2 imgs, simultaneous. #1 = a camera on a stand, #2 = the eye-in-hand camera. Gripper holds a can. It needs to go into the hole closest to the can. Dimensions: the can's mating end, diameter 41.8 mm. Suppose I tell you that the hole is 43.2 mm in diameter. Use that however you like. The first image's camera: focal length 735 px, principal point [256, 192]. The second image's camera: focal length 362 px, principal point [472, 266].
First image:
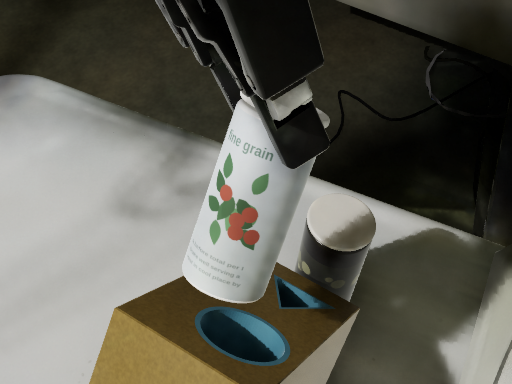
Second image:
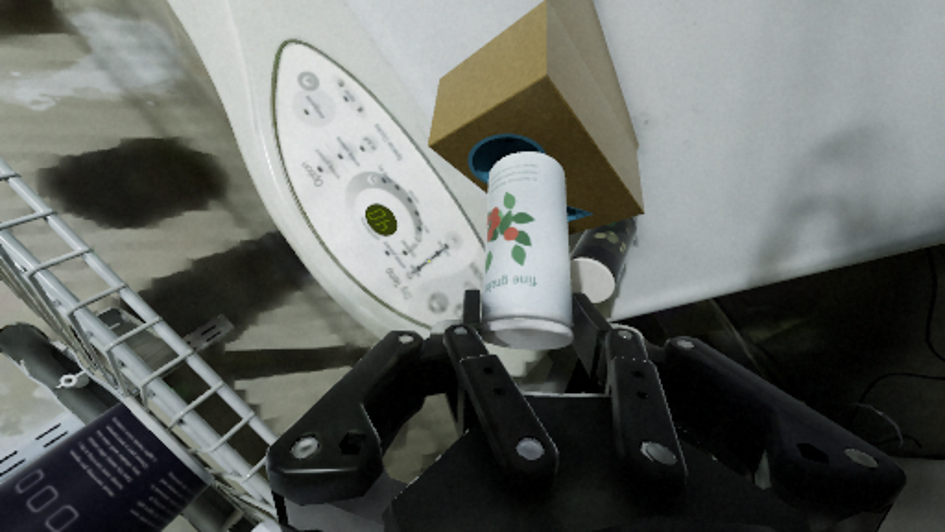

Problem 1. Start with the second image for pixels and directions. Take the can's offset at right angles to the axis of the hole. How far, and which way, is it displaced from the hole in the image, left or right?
12 mm right

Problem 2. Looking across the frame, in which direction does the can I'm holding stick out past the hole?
To the right.

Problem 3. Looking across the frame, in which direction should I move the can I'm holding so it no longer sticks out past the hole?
To the left.

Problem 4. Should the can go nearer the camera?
No

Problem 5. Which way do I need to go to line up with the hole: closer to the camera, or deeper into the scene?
Deeper into the scene.
